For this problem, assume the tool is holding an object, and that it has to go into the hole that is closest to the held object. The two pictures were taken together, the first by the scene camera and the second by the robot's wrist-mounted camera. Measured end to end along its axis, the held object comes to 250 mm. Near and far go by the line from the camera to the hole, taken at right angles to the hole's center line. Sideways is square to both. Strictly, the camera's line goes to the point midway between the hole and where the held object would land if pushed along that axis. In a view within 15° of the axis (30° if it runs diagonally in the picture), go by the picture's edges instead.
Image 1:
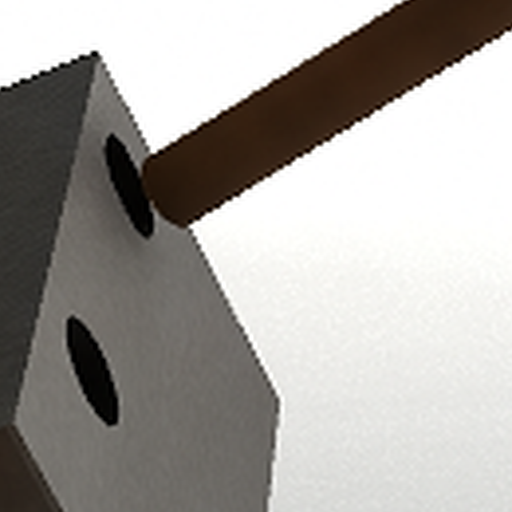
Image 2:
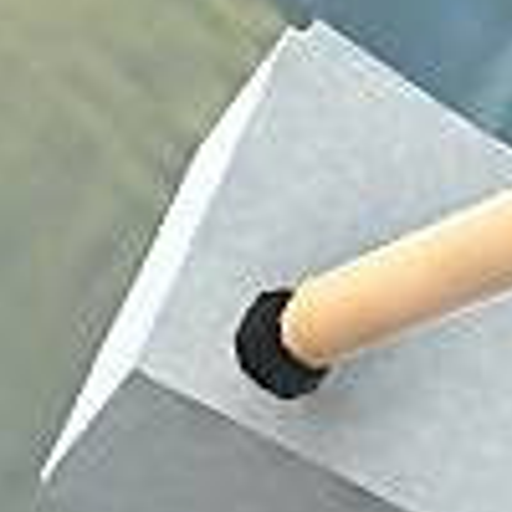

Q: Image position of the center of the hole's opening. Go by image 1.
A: (129, 186)

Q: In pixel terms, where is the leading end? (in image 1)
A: (160, 195)

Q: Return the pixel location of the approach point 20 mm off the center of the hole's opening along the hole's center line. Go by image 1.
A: (335, 106)

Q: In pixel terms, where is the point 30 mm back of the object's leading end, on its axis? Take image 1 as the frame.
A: (429, 32)

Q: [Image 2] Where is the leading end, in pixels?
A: (314, 324)

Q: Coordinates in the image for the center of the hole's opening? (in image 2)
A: (285, 343)

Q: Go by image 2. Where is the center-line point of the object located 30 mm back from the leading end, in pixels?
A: (466, 260)

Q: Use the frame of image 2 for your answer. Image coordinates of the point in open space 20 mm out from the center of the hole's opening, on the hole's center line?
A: (374, 241)

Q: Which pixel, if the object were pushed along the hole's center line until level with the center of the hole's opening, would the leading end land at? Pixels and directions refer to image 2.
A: (303, 337)

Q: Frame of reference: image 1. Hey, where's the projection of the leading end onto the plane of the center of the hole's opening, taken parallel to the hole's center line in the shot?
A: (134, 205)

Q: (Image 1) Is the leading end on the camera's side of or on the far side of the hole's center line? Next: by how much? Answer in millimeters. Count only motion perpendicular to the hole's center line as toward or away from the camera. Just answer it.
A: Camera's side, 1 mm

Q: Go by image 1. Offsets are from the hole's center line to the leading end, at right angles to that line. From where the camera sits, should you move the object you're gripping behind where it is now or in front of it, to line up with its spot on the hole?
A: Behind

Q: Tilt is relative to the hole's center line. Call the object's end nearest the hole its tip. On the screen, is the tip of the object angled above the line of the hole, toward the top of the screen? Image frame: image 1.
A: No

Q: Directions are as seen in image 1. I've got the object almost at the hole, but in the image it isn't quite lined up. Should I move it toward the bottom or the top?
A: top

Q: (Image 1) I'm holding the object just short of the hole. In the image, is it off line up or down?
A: down

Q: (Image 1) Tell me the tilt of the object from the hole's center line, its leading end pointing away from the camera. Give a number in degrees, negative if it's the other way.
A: 12
